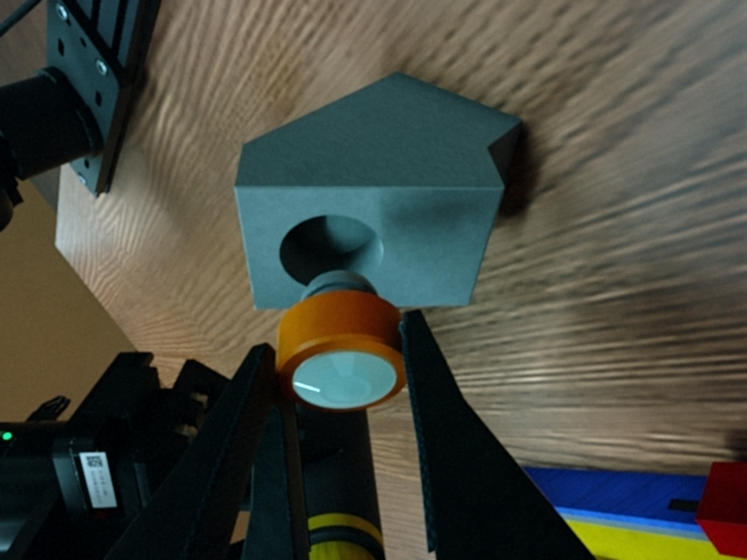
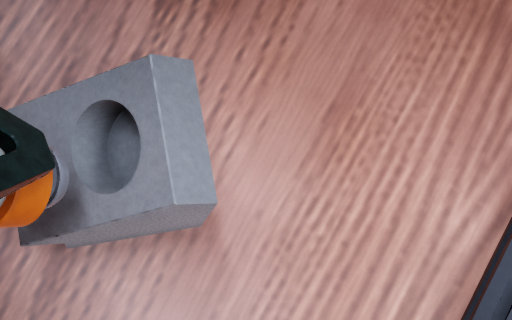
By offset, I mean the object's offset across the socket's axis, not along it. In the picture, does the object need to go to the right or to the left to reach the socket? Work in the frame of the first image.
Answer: It needs to go to the left.
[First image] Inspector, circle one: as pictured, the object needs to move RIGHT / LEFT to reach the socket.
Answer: Left
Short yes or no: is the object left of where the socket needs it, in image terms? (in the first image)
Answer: No
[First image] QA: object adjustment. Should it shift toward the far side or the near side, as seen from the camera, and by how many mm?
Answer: Far side, 10 mm
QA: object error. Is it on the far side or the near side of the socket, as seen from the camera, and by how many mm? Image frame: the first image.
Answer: Near side, 10 mm
